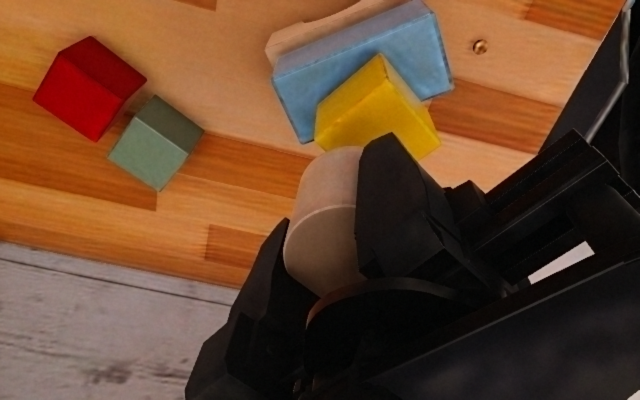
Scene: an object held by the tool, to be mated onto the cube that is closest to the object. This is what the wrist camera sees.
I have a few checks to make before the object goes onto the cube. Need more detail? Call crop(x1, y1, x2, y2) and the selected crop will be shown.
crop(190, 10, 490, 310)
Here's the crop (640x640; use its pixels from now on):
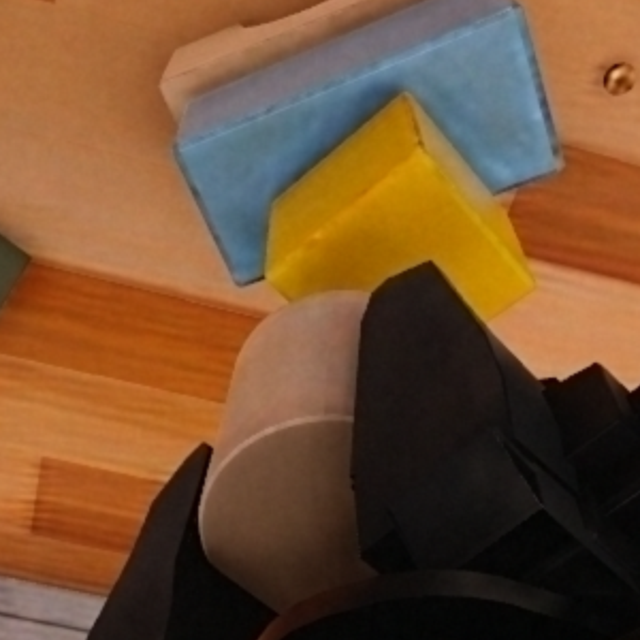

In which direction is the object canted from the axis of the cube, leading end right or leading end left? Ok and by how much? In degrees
2° right

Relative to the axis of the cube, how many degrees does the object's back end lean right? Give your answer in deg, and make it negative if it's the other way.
-2

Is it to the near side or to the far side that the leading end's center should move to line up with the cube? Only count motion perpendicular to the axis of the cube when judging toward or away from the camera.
Near side

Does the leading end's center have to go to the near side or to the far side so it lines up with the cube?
Near side

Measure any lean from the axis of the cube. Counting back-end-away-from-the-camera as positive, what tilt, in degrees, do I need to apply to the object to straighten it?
2 degrees

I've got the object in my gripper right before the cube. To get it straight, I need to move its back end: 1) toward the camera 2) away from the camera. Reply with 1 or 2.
2

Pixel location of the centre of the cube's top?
[400, 283]

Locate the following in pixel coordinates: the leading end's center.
[344, 388]

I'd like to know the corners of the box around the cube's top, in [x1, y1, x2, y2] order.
[260, 146, 541, 401]

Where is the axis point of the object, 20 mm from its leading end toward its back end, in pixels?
[341, 477]

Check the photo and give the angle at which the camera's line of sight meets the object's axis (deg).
30

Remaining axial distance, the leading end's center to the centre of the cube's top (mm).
21 mm

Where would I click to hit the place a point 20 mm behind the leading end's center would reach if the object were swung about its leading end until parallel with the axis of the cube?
[348, 483]

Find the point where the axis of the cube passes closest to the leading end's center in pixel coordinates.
[412, 358]

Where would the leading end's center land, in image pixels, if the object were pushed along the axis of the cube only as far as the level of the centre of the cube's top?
[341, 312]

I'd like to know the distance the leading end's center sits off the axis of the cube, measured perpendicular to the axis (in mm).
10
